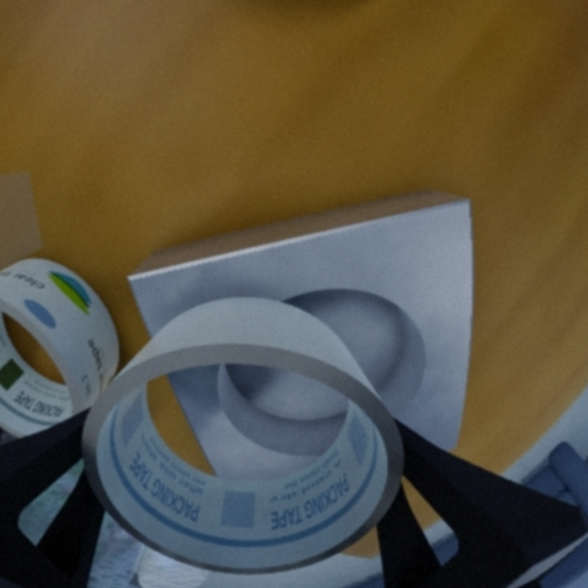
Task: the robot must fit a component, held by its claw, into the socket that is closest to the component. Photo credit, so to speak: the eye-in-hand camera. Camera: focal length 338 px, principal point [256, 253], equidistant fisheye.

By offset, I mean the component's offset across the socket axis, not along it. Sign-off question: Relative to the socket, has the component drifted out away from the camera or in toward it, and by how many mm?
In toward the camera, 6.8 mm
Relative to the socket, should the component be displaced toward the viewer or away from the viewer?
Away from the viewer
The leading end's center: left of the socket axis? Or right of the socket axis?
Left
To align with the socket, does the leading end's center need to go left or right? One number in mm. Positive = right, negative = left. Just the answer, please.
31.6
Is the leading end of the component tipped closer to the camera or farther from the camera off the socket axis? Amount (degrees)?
Farther, 11°
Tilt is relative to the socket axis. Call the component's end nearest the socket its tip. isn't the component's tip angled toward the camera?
no
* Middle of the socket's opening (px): [326, 387]
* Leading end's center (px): [246, 408]
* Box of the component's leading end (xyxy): [136, 297, 359, 489]
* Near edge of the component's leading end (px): [228, 298]
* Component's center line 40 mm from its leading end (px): [240, 481]
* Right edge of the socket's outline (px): [424, 367]
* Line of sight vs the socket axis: 40°
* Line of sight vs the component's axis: 31°
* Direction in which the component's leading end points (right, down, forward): [0.02, -0.08, 1.00]
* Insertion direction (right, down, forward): [0.00, -0.27, 0.96]
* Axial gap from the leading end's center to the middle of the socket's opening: 14.6 mm
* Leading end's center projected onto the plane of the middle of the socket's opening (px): [247, 385]
